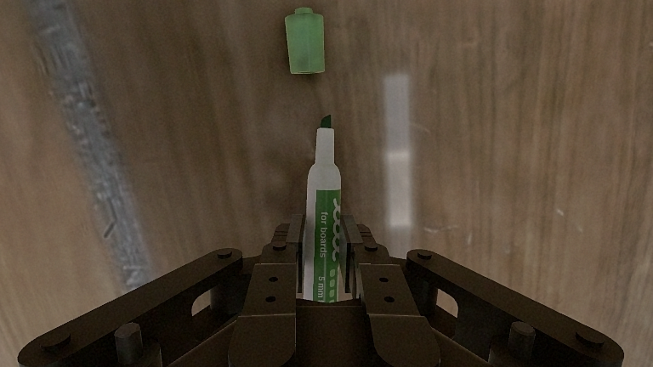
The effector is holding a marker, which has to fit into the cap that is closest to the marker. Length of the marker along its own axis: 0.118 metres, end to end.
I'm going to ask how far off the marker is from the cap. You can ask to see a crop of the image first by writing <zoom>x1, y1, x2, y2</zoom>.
<zoom>250, 40, 390, 180</zoom>
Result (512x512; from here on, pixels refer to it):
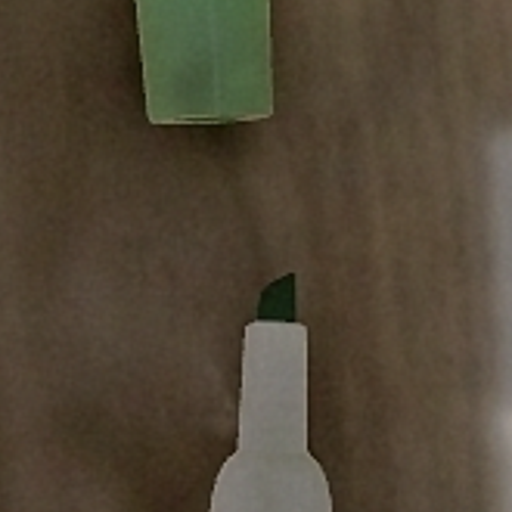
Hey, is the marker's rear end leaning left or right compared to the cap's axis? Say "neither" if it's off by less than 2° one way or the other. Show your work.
Leading end at (283, 273)
20 mm back along its center line: (279, 427)
If it were straight, that would be at (291, 424)
The difference has a component of 12.6 px left
At about 7.52 px/mm, that's 12.6 / 7.52 = 1.7 mm
Its rear end leans asin(1.7 / 20) = 5° that way, so its leading end points right
Final answer: left
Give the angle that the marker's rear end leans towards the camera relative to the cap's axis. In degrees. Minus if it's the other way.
10
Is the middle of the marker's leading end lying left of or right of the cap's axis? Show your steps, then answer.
Leading end at (283, 273), cap at (210, 119)
Gap along the axis ≈ 19.5 mm
Pushed straight in, it lands at (276, 114)
Its miss has a component of 65.7 px right
Scale that way ≈ 7.94 px/mm
Offset = 65.7 / 7.94 = 8.3 mm
Final answer: right
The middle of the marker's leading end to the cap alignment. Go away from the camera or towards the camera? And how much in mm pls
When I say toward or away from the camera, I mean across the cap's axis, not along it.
Can't tell exactly from this view: probably between 0.0 mm and 23.0 mm away. I'd look again from closer, or from another side.
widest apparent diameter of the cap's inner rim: 76 px
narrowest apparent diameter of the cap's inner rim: 5 px
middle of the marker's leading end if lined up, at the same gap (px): (220, 275)
